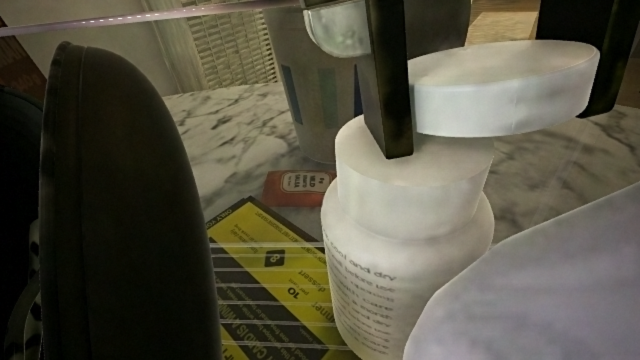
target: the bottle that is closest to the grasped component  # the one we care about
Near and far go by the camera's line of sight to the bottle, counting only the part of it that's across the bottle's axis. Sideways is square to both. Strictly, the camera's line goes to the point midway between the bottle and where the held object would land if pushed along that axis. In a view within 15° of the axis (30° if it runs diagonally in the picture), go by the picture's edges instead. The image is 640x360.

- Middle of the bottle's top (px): (409, 138)
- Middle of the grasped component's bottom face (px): (475, 103)
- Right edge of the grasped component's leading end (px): (584, 95)
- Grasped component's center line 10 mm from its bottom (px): (477, 65)
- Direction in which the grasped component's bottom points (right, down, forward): [0.20, 0.86, 0.48]

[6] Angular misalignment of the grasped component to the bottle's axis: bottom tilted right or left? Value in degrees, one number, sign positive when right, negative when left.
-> 8.4

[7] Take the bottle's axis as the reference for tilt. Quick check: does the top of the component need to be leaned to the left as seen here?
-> No.

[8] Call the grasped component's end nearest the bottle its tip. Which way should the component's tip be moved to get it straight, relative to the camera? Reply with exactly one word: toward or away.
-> away

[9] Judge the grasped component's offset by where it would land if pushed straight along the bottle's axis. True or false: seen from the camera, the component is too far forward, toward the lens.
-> False

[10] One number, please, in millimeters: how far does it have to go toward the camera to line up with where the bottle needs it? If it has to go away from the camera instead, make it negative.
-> +13.7 mm

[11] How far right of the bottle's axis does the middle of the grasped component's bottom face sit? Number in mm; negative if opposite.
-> 15.0

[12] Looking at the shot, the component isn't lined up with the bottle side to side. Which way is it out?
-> Right
